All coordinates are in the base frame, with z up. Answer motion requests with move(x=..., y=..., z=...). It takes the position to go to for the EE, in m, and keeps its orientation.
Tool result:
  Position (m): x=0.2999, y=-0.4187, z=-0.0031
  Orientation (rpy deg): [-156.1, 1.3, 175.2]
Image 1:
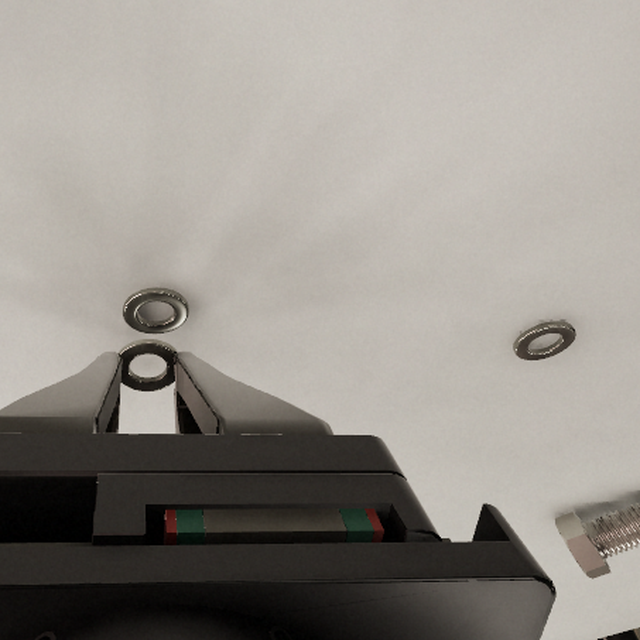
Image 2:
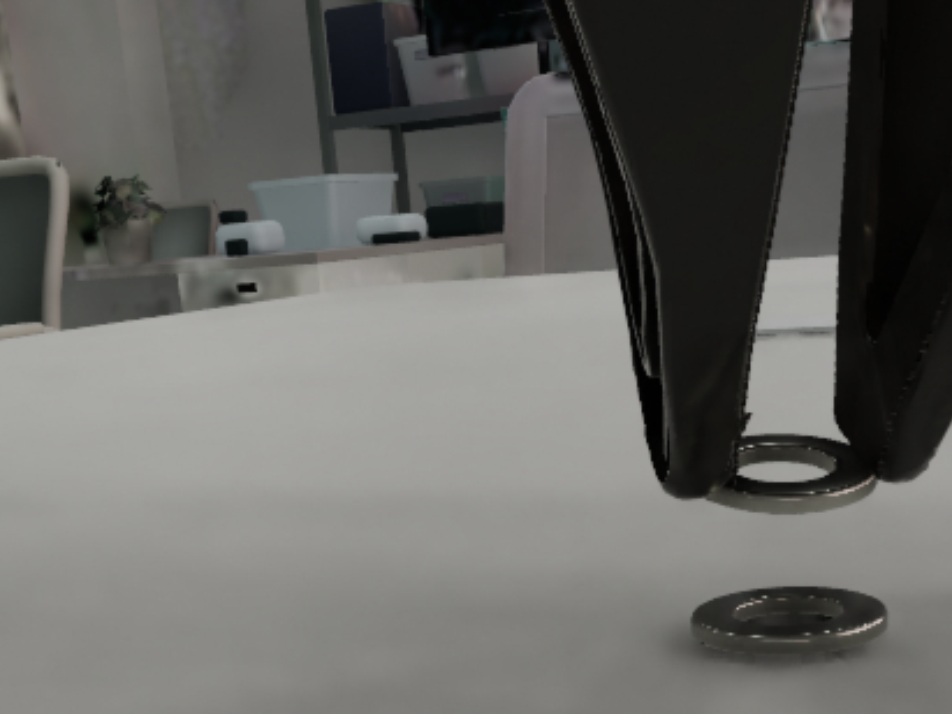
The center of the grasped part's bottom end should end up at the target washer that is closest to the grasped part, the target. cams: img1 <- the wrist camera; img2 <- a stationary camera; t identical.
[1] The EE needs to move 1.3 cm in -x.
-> move(x=0.2869, y=-0.4187, z=-0.0031)
